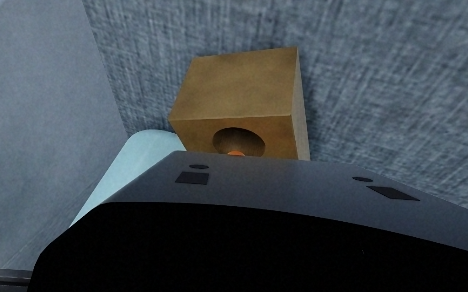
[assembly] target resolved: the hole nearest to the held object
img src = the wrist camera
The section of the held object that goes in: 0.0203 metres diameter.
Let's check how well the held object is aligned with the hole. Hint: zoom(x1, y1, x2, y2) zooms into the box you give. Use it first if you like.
zoom(190, 100, 290, 200)
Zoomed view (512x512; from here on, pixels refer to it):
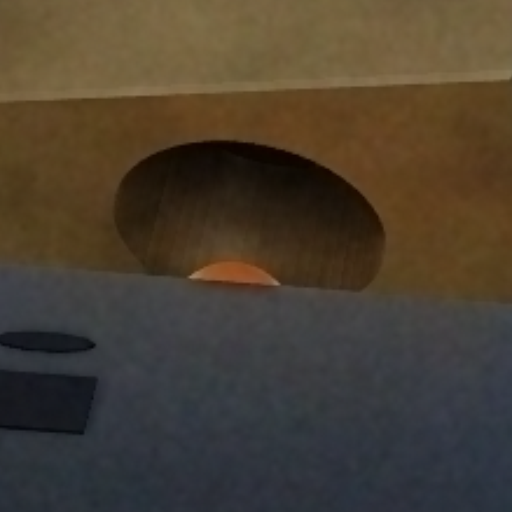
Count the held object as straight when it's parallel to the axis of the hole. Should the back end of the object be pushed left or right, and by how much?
Left, 5°
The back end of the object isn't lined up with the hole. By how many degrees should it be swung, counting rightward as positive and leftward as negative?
-5°
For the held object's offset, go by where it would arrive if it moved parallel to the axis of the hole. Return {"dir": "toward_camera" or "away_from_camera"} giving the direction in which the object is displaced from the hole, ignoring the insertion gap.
{"dir": "away_from_camera"}
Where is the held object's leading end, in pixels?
x=236, y=272
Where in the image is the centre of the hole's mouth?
x=248, y=232
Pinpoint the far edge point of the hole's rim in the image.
x=231, y=307
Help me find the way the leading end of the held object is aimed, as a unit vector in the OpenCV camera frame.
[0.09, -0.79, 0.61]
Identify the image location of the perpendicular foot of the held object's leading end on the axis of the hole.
x=245, y=243
